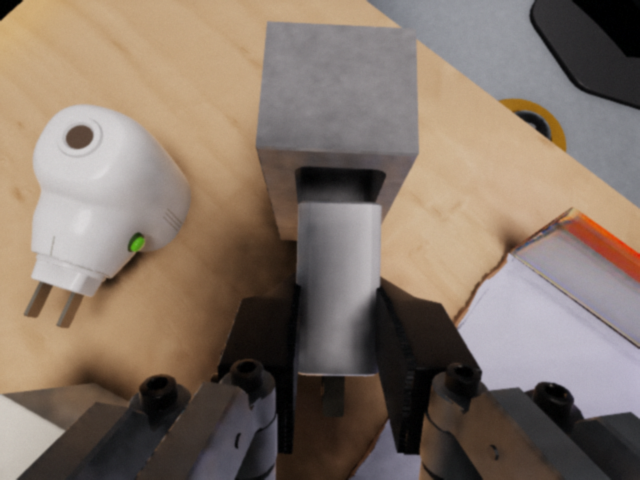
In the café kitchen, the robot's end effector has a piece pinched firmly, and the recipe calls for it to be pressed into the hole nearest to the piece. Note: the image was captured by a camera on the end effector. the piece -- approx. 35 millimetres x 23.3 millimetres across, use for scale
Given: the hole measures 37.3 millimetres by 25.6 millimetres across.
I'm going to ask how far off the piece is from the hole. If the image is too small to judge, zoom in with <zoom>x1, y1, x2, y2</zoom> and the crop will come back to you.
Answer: <zoom>140, 80, 520, 460</zoom>
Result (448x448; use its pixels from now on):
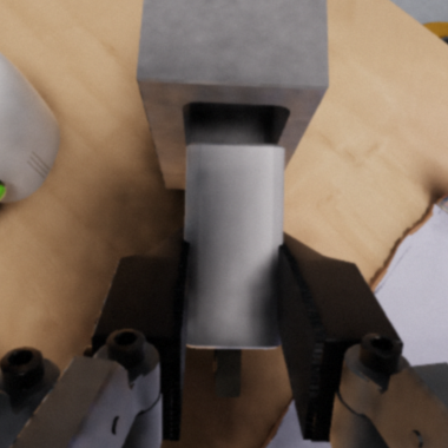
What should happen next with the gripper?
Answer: Swing the piece's rear end 13 degrees toward the camera, pivoting on its leading end. Move the piece 1 mm toward the camera. Then slide it straight in.
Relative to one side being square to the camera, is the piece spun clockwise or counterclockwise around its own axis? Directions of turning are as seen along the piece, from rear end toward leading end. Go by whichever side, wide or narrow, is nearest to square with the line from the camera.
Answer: Clockwise
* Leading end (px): x=231, y=150
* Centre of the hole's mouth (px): x=232, y=134
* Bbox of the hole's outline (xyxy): [181, 101, 293, 159]
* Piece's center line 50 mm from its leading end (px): x=227, y=341
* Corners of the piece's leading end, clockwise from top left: x=186, y=139, x=287, y=142, x=266, y=158, x=188, y=156
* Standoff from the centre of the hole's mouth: 4 mm
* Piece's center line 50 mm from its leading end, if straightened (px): x=225, y=348
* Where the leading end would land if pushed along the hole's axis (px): x=232, y=135
